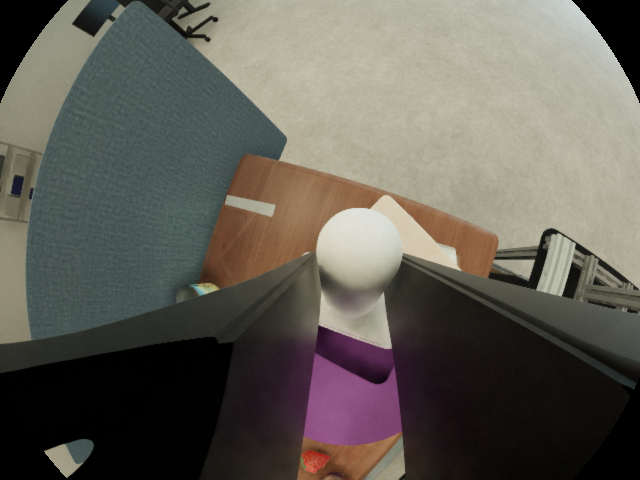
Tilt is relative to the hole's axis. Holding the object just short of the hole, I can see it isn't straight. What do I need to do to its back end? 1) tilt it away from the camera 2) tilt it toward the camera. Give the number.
1
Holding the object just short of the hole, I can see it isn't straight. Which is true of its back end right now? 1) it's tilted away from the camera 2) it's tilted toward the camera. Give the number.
2
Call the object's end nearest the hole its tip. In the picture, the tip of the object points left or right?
left
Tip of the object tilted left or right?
Left
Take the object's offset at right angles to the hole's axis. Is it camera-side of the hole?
No.
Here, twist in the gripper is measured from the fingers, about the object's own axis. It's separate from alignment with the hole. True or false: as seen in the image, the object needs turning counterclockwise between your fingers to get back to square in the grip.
True
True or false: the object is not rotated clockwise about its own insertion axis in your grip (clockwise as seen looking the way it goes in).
False
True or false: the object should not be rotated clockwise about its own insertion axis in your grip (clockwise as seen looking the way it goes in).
True
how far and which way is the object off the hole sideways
5.8 mm right
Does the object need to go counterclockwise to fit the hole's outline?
No
